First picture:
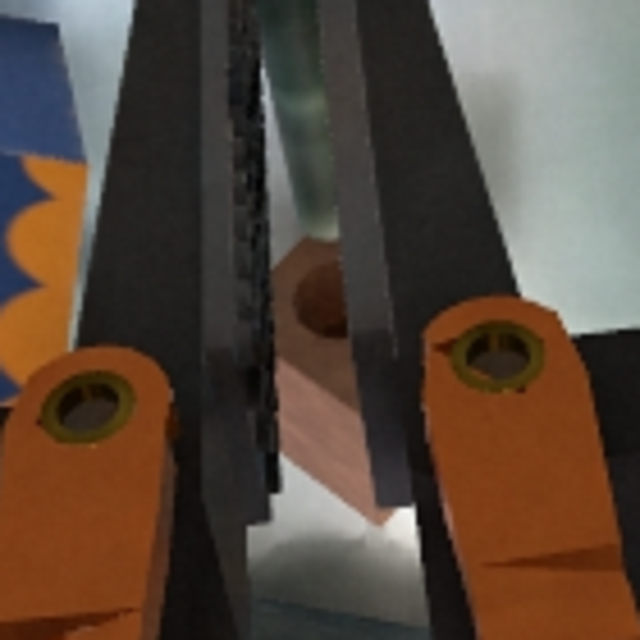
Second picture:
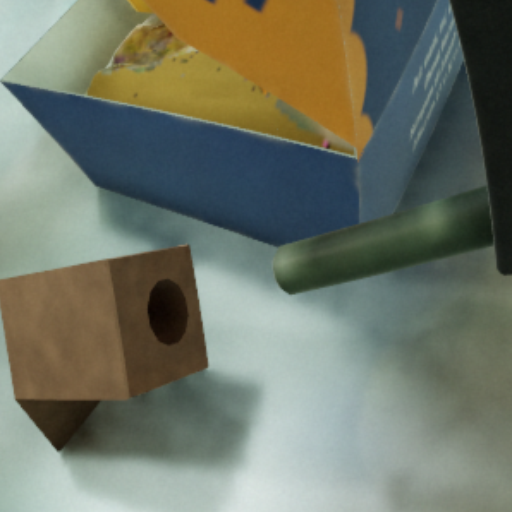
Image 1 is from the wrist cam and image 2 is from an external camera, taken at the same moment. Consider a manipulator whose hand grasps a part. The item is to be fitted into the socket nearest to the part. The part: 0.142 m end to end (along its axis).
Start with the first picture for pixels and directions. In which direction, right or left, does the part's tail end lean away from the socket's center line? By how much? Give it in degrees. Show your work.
Leading end at (329, 216)
30 mm back along its center line: (303, 72)
If it were straight, that would be at (308, 57)
The difference has a component of 6.7 px left
At about 9.08 px/mm, that's 6.7 / 9.08 = 0.7 mm
Its tail end leans asin(0.7 / 30) = 1° that way, so its leading end points right
Answer: left, 1°

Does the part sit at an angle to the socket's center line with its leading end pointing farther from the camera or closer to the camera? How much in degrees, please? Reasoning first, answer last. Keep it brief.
Leading end at (329, 216)
30 mm back along its center line: (303, 72)
If it were straight, that would be at (308, 57)
The difference has a component of 13.7 px closer to the camera
At about 6.82 px/mm, that's 13.7 / 6.82 = 2.0 mm
Its tail end leans asin(2.0 / 30) = 4° that way, so its leading end points farther from the camera
Answer: farther, 4°

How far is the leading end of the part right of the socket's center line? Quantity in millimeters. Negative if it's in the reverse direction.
0.2

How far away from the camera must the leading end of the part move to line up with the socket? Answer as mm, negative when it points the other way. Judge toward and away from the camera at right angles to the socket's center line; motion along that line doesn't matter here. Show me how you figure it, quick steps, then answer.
The first picture: leading end at (329, 216), socket at (339, 299)
The second picture: leading end at (283, 271), socket at (168, 312)
Let g be the gap along the axis, d the offset away from the first picture's camera, and s the offset to the right in the first picture
s ≈ 0.2 mm
In the first picture it looks 10.3 mm out along the axis: 0.55 g + 0.84 d = 10.3
In the second picture it looks 20.0 mm out along the axis: 0.79 g + 0.48 d - 0.37 s = 20.0
Solving: g = 29.8 mm, d = -7.3 mm
Answer: 7.3
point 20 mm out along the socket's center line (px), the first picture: (327, 216)
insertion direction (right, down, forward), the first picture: [0.06, 0.64, 0.76]
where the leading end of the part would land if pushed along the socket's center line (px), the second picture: (148, 292)
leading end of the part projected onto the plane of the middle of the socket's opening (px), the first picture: (346, 342)

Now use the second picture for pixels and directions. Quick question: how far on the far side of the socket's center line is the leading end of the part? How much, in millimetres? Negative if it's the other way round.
-5.7

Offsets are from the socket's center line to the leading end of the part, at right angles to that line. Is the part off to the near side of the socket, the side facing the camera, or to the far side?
near
